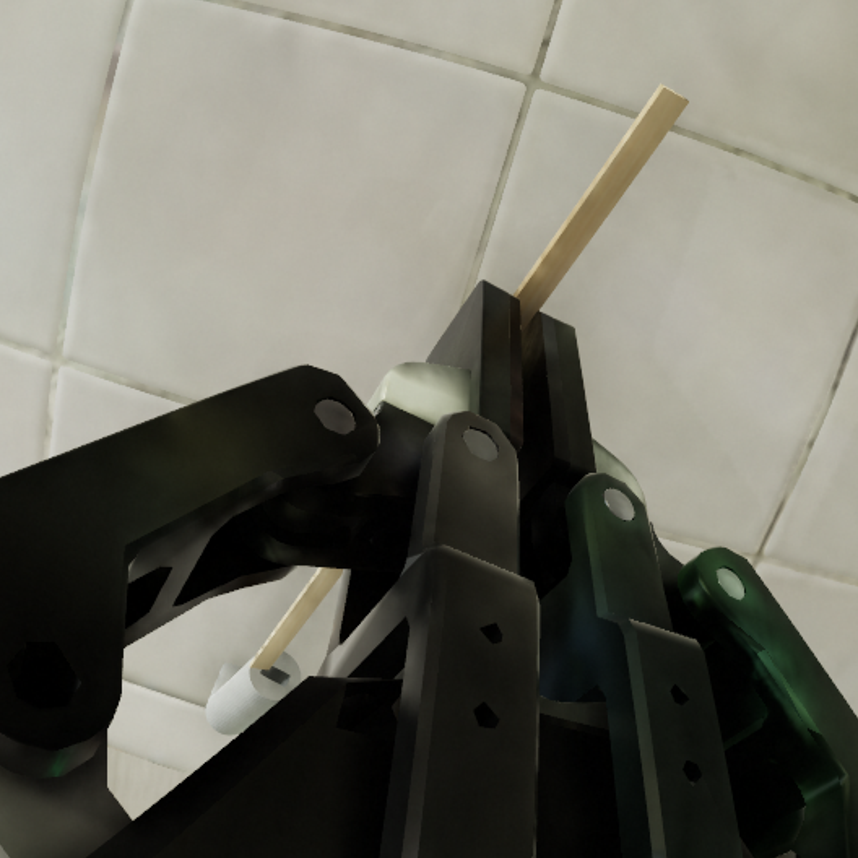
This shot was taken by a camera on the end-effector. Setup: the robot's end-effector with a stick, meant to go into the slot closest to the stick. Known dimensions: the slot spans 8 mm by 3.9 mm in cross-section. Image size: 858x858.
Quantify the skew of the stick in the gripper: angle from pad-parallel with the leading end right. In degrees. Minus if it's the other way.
0

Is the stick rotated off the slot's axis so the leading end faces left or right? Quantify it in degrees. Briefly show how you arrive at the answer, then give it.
Leading end at (259, 666)
50 mm back along its center line: (335, 564)
If it were straight, that would be at (327, 605)
The difference has a component of 7.4 px right
At about 4.4 px/mm, that's 7.4 / 4.4 = 1.7 mm
Its back end leans asin(1.7 / 50) = 2° that way, so its leading end points left
So: 2° left

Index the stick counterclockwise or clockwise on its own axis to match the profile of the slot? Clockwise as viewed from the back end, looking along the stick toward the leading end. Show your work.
Across its leading end, its midline runs from (249, 665) to (269, 667)
Matched to the slot, that would run from (250, 661) to (268, 671)
So it's rolled about 25° counterclockwise
So: clockwise

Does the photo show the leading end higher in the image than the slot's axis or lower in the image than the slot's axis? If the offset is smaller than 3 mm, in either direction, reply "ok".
ok

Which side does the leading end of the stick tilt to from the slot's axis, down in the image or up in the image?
down
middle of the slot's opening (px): (275, 674)
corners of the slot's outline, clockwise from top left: (265, 661), (291, 675), (285, 687), (259, 673)
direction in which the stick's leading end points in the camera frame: [-0.47, 0.70, 0.53]
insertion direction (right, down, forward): [-0.45, 0.56, 0.69]
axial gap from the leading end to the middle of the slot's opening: 3.8 mm
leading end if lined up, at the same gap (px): (279, 671)
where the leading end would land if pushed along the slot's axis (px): (255, 670)
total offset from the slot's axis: 5.7 mm
